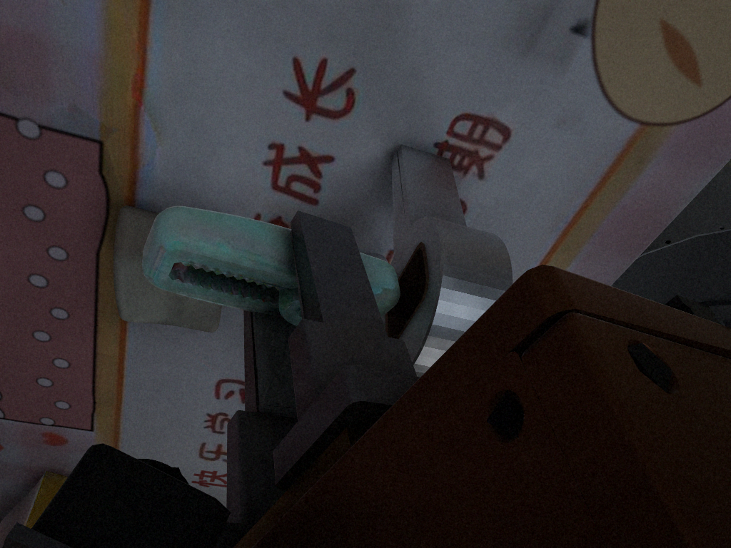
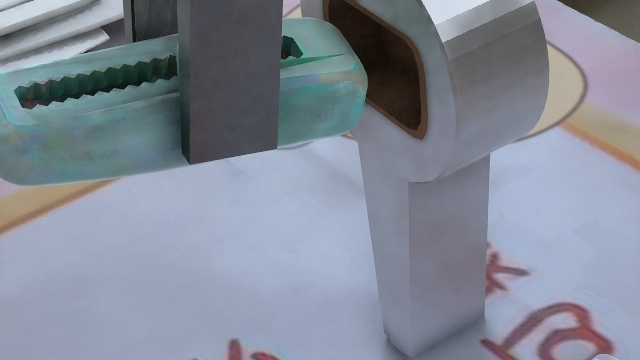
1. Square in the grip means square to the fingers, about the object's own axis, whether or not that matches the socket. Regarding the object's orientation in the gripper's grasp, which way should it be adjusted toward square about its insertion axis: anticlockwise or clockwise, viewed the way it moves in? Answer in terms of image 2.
Anticlockwise

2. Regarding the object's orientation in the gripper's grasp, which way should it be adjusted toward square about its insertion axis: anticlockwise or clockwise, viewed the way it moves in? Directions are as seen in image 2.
Anticlockwise

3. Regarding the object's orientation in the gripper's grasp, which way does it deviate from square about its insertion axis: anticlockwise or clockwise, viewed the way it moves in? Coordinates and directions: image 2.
Clockwise

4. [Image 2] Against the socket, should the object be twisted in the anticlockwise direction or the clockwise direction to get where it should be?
anticlockwise

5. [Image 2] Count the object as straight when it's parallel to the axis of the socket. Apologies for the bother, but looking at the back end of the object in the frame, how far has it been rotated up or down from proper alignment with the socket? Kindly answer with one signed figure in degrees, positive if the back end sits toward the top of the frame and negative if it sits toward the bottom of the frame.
+13°

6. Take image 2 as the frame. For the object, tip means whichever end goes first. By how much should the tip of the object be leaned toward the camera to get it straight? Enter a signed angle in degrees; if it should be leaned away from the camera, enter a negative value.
-2°

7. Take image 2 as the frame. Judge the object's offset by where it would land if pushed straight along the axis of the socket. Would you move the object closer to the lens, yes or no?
No

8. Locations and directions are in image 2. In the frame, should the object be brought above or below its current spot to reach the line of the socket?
Below

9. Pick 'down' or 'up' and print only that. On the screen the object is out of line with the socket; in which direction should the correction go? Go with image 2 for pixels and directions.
down
